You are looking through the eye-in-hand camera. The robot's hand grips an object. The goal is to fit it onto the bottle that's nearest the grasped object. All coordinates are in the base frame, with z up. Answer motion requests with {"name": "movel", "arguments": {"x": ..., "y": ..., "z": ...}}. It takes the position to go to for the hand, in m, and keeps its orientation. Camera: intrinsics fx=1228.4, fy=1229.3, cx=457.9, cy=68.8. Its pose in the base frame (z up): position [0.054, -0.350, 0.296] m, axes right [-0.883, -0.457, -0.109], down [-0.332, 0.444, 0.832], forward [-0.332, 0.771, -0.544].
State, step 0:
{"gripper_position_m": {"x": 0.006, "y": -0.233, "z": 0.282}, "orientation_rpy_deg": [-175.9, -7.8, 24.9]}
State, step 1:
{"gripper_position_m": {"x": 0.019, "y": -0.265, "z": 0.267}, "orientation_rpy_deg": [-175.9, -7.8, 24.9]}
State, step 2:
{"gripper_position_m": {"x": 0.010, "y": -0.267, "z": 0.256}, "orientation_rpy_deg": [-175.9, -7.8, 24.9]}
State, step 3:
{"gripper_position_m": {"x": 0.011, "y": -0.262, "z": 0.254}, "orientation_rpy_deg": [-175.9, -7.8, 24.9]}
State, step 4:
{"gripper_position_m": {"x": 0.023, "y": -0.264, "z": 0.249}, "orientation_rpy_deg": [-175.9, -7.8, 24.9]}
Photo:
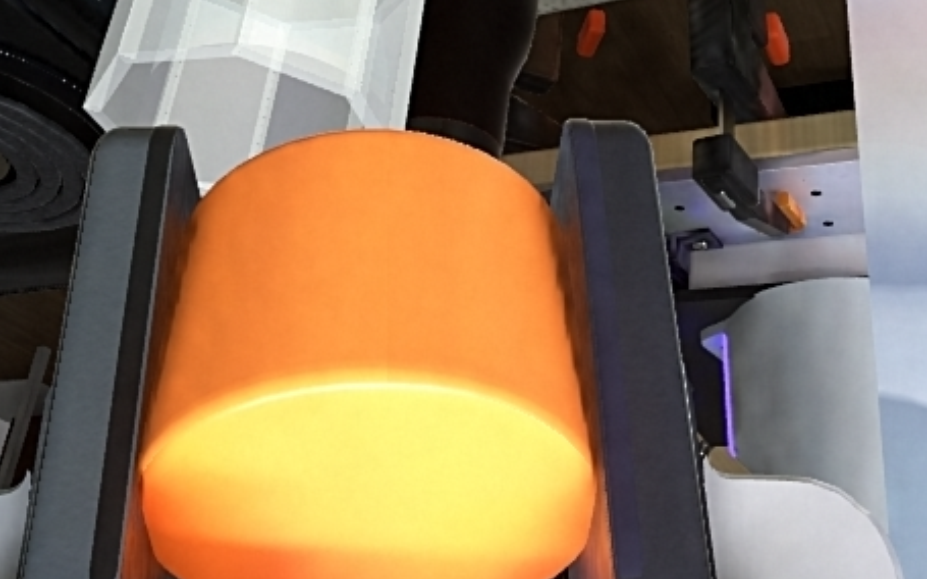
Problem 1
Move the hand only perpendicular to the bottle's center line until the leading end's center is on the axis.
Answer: {"name": "movel", "arguments": {"x": 0.036, "y": -0.263, "z": 0.249}}
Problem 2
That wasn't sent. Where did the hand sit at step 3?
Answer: {"x": 0.011, "y": -0.262, "z": 0.254}
